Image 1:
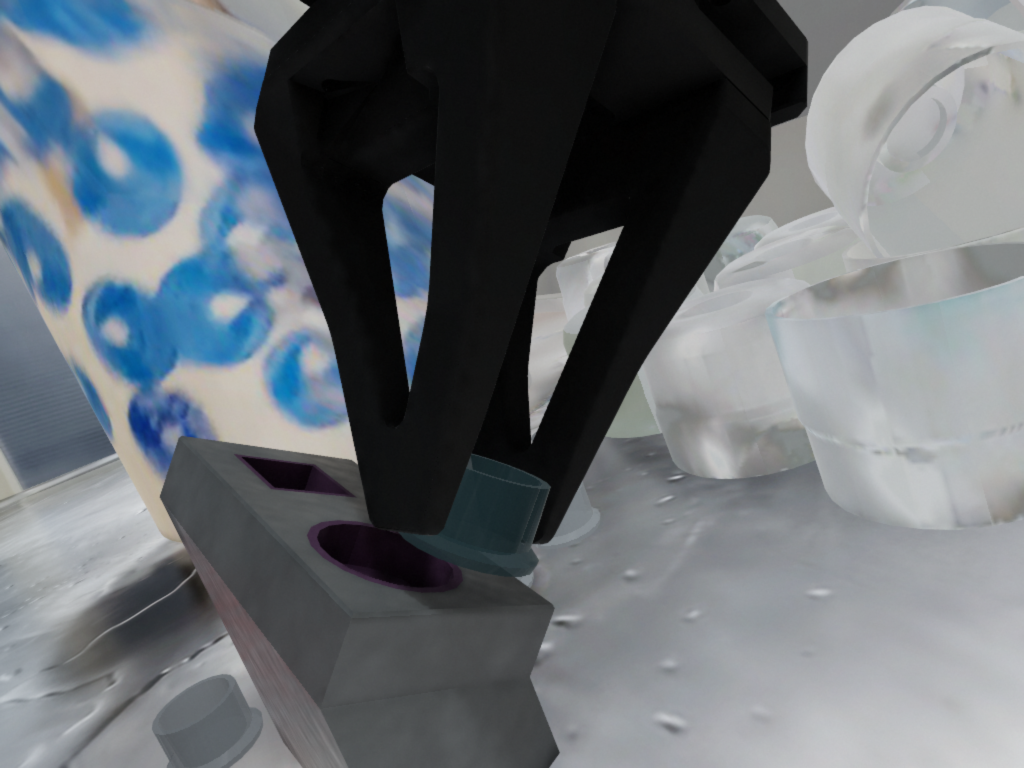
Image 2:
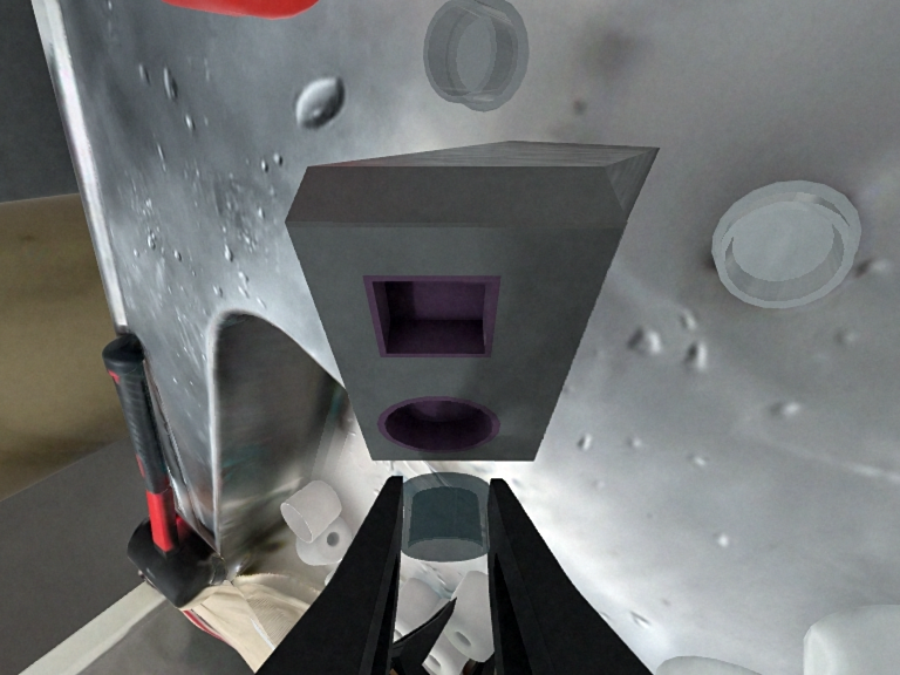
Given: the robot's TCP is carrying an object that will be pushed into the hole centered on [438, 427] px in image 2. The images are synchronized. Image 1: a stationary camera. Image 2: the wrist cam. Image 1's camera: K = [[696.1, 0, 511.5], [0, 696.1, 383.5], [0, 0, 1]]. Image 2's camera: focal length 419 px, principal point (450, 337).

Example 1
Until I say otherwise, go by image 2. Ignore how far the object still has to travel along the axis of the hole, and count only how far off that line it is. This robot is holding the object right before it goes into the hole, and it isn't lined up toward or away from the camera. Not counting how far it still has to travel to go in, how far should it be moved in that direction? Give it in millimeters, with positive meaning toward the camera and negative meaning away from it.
+15.7 mm
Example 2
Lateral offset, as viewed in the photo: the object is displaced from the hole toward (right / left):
Right
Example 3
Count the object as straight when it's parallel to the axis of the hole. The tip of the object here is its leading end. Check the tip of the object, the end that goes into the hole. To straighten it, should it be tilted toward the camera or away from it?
Toward the camera
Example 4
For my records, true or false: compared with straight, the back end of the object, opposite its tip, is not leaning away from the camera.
True
